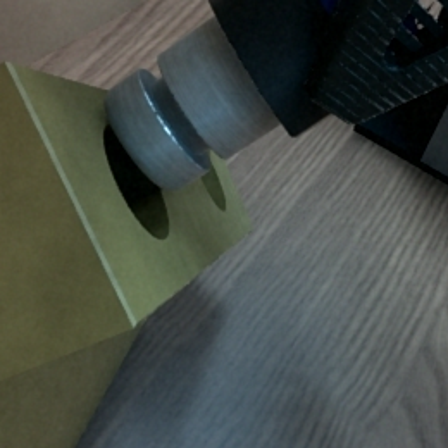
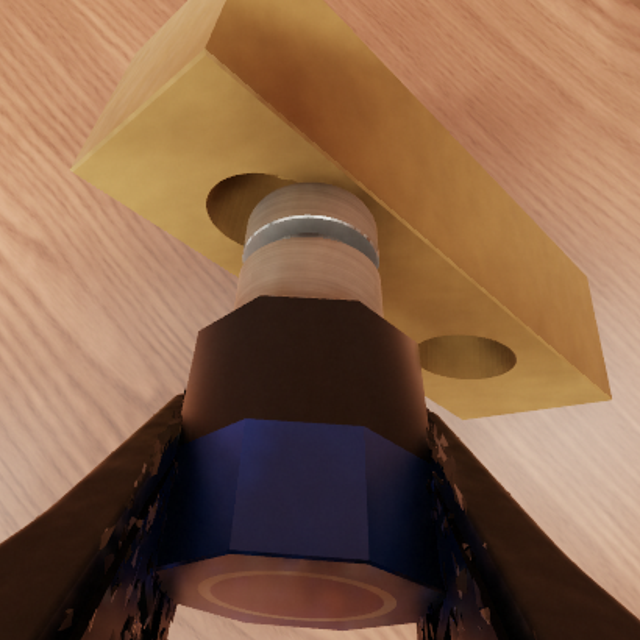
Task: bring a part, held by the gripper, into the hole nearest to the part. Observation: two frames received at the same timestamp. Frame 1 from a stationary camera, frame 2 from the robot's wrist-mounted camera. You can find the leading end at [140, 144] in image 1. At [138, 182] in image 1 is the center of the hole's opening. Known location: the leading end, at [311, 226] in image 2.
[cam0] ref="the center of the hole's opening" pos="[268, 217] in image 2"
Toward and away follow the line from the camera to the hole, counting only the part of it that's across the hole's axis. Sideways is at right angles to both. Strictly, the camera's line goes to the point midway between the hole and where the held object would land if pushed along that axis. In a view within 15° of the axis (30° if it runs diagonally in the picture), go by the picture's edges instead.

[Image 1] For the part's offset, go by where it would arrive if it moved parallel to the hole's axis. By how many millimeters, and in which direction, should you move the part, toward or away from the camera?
6 mm toward the camera
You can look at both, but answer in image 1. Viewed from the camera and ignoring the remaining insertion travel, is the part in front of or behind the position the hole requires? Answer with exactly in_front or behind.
behind
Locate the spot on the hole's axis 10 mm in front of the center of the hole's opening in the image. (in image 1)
[179, 165]
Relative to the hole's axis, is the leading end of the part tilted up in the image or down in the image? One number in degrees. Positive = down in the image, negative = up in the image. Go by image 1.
+9
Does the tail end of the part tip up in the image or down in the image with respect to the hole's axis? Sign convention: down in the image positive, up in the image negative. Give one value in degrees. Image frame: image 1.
-9
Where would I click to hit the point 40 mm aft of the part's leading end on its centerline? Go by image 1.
[289, 44]
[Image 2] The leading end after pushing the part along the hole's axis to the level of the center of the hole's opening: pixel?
[313, 217]
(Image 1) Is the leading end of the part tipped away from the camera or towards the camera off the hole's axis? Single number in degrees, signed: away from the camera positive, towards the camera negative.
0
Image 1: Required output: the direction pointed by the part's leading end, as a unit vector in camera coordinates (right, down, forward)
[-0.85, 0.49, 0.19]
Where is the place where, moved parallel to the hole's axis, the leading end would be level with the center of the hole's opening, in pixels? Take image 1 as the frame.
[131, 148]
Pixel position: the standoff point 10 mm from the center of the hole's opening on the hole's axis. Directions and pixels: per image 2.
[259, 256]
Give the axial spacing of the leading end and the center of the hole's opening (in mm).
2 mm
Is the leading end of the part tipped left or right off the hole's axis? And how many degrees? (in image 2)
Left, 5°
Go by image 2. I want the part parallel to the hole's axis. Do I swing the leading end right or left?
Right
